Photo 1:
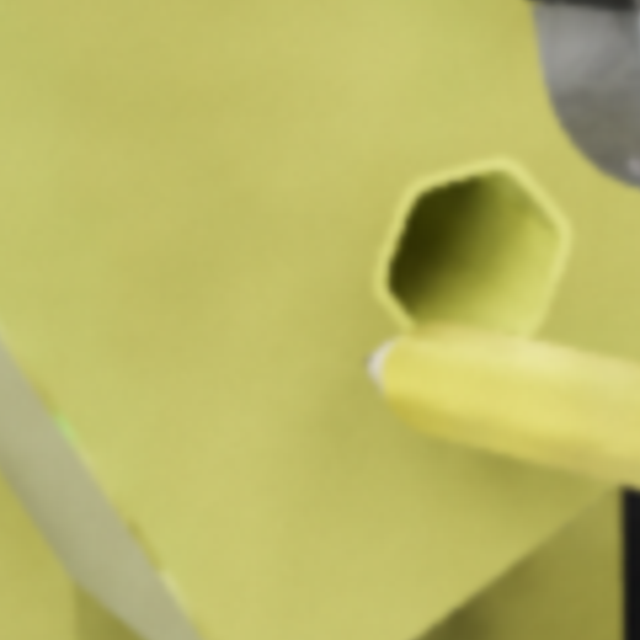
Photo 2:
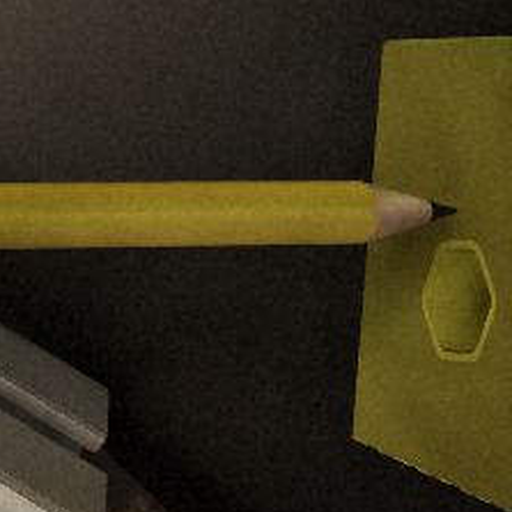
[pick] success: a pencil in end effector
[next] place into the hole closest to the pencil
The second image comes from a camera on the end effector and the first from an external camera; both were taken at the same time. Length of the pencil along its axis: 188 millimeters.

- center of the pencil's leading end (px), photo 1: (368, 361)
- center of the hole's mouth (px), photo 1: (473, 259)
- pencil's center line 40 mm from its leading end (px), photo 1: (586, 413)
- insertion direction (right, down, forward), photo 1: [-0.42, -0.30, 0.86]
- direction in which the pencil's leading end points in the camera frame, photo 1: [-0.38, -0.12, 0.92]
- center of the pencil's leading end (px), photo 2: (455, 210)
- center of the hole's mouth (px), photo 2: (457, 300)
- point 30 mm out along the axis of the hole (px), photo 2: (183, 279)
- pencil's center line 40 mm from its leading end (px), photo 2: (119, 214)
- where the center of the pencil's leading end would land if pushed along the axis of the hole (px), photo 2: (457, 211)
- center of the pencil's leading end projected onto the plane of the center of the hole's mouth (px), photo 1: (366, 360)

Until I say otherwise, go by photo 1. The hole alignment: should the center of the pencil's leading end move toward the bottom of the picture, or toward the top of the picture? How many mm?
up, 5.9 mm

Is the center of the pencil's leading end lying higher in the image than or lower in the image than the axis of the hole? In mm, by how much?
lower, 5.9 mm

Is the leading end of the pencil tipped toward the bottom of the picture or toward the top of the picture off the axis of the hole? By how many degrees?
down, 11°

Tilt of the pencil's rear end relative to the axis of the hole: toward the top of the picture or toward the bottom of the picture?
up

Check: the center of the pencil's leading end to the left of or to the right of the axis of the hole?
left

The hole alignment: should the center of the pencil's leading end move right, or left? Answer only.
right
